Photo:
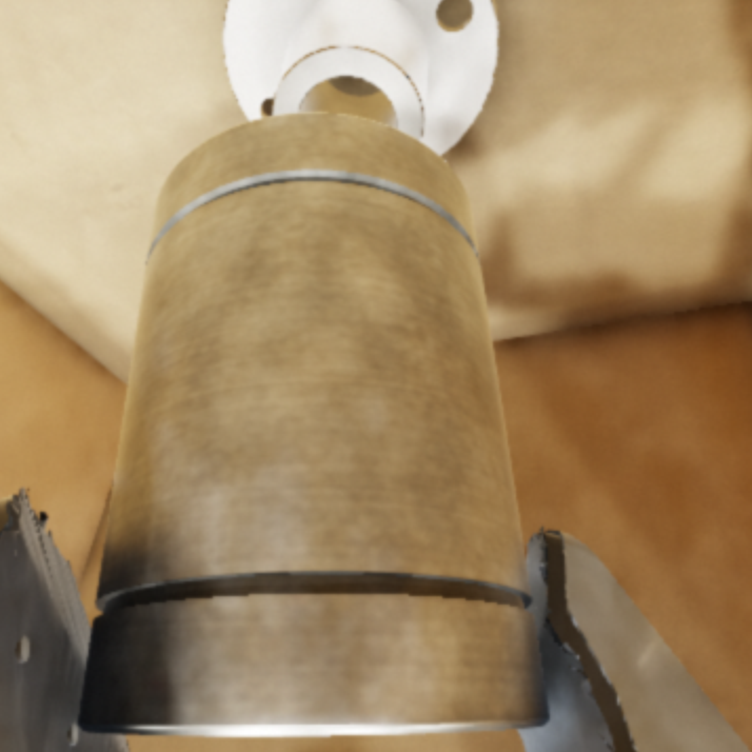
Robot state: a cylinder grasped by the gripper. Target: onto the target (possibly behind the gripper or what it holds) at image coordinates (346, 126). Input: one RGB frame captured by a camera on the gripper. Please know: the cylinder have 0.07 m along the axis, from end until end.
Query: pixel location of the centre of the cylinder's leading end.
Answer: (313, 246)
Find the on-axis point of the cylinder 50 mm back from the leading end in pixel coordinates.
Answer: (314, 550)
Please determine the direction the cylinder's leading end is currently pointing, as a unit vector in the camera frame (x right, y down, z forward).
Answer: [-0.01, -0.90, 0.43]
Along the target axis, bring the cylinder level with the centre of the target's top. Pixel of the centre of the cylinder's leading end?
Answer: (333, 140)
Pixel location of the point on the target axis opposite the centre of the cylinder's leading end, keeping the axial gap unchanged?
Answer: (327, 233)
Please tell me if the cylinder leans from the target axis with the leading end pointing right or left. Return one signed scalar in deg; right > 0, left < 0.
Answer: -8
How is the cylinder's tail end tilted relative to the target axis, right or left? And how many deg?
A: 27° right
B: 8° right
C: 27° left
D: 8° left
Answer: B
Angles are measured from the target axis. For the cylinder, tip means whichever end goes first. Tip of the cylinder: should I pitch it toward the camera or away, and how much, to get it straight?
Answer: Away, 5°
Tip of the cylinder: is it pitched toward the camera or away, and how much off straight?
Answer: Toward, 5°
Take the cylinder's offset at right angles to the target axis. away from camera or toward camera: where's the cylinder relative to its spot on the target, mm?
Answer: away from camera, 3 mm
